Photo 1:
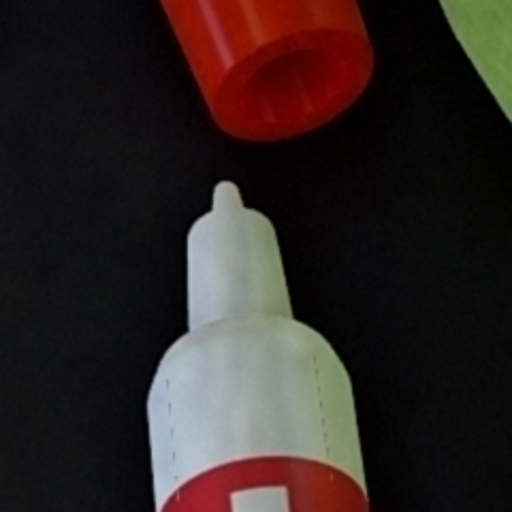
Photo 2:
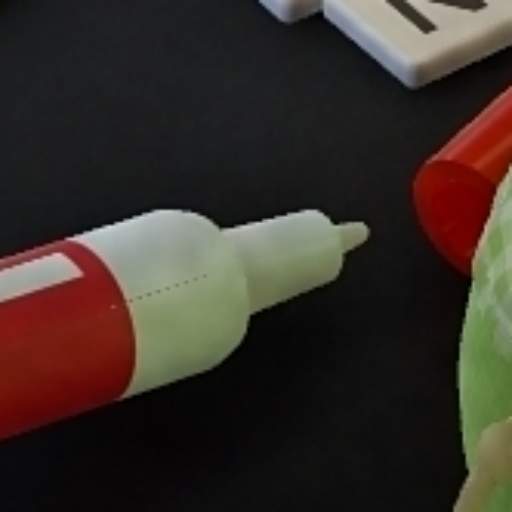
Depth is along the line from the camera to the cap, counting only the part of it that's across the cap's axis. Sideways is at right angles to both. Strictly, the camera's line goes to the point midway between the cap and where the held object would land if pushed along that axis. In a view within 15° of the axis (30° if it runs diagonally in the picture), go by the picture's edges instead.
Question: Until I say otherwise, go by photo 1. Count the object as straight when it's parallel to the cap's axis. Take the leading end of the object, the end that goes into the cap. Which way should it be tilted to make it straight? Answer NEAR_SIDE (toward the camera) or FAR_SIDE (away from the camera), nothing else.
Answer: NEAR_SIDE
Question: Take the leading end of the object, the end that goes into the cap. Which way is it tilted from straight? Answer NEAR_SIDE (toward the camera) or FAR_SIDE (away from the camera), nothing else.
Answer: FAR_SIDE
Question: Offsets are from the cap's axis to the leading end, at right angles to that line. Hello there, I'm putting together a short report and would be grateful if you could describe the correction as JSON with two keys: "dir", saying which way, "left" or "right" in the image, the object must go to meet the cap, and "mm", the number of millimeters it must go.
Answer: {"dir": "right", "mm": 9.3}
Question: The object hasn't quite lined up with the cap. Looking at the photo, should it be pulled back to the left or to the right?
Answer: It should be pulled back to the right.
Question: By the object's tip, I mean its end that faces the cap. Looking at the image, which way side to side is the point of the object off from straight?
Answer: Right
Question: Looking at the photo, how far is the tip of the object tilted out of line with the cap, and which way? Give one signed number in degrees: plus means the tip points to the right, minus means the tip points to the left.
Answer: 9.8°
